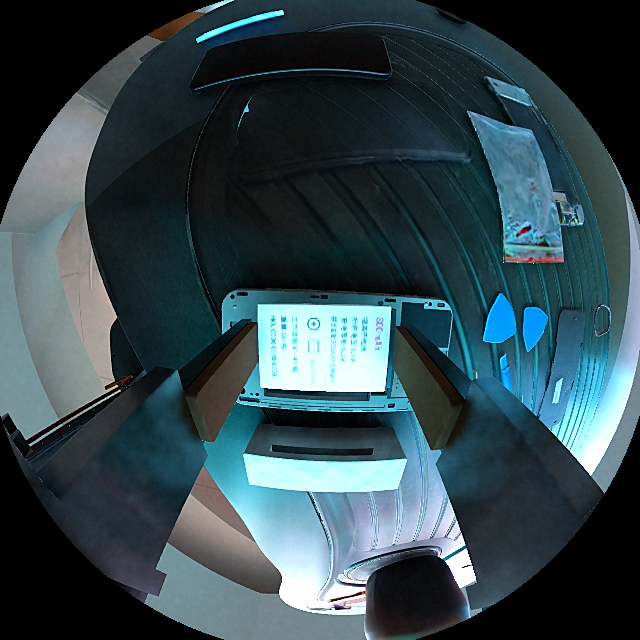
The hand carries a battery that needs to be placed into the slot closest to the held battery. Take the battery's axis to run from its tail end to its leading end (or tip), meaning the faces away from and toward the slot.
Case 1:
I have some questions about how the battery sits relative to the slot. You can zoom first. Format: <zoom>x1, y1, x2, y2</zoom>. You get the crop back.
<zoom>170, 240, 470, 540</zoom>
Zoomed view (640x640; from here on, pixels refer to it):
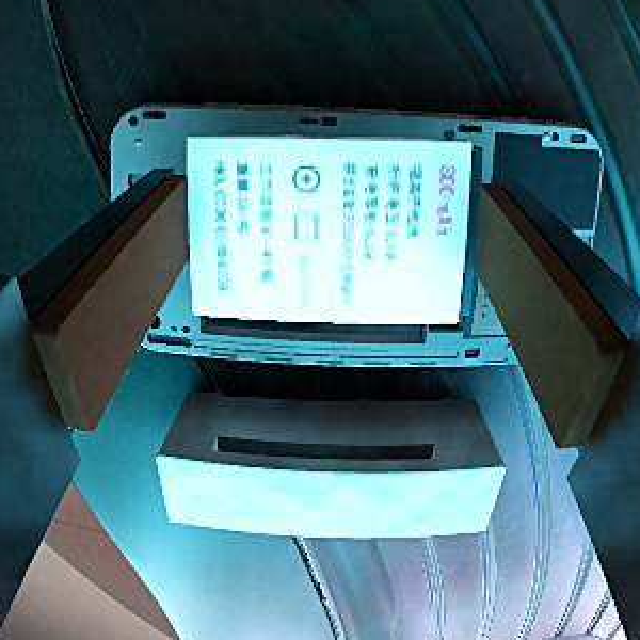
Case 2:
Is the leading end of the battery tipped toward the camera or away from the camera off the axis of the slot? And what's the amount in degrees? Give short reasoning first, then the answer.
If it were straight, the battery would be seen about 64° from end-on
It's seen about 66° from end-on
Its tail end leans 66 - 64 = 2° away from the camera, so its leading end points toward the camera
Answer: toward, 2°
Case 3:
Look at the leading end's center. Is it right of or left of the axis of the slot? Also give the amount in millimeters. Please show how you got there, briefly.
Leading end at (329, 318), slot at (325, 451)
Gap along the axis ≈ 39.2 mm
Pushed straight in, it lands at (322, 472)
Its miss has a component of 1.6 px left
Scale that way ≈ 4.46 px/mm
Offset = 1.6 / 4.46 = 0.4 mm
Answer: left, 0.4 mm
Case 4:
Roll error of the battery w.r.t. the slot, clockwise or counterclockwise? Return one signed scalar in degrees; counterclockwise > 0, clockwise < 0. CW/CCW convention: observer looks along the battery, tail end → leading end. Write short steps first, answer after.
Across its leading end, its midline runs from (195, 310) to (465, 318)
Matched to the slot, that would run from (195, 311) to (464, 317)
So it's rolled about 1° clockwise
Answer: -1
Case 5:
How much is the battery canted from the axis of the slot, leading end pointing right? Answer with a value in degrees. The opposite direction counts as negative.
1
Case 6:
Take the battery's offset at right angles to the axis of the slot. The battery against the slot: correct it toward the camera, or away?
away
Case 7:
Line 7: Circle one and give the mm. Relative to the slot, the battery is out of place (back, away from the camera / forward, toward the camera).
Forward, toward the camera, 7.5 mm
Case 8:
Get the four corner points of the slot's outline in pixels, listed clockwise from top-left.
(216, 436), (434, 444), (438, 458), (211, 450)
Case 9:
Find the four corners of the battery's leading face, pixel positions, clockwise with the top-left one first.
(198, 306), (462, 313), (467, 323), (192, 315)
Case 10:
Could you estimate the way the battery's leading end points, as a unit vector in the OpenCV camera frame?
[-0.02, 0.99, 0.13]
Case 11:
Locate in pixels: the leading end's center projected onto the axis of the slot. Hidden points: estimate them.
(332, 302)
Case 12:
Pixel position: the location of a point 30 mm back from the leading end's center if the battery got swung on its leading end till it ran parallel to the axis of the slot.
(336, 155)
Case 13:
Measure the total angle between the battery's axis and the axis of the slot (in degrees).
2°
